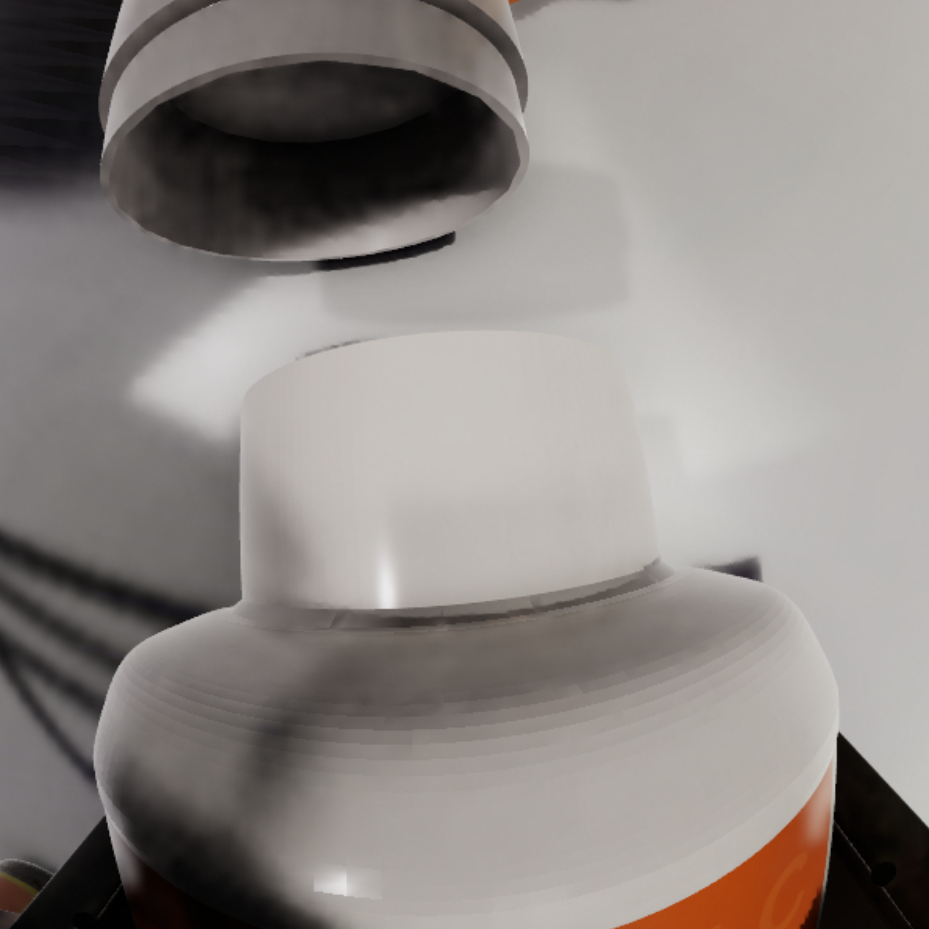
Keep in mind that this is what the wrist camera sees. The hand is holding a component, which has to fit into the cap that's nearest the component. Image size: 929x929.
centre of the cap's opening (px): (315, 192)
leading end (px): (436, 412)
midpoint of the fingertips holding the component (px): (481, 802)
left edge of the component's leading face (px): (249, 421)
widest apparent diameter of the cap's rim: 409 px
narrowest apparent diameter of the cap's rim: 195 px
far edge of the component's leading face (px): (426, 453)
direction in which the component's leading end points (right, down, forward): [-0.08, -0.90, 0.42]
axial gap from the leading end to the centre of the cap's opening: 19.7 mm
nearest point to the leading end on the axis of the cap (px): (330, 422)
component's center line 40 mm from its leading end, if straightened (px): (481, 797)
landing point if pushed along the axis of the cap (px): (413, 199)
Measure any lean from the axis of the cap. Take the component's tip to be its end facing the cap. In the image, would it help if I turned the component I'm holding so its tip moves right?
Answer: No
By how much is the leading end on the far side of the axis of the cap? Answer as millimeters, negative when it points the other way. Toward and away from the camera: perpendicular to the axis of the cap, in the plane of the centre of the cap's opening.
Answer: 3.3
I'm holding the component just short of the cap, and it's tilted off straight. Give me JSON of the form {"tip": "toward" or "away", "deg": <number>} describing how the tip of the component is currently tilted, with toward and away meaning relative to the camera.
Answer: {"tip": "away", "deg": 14.8}
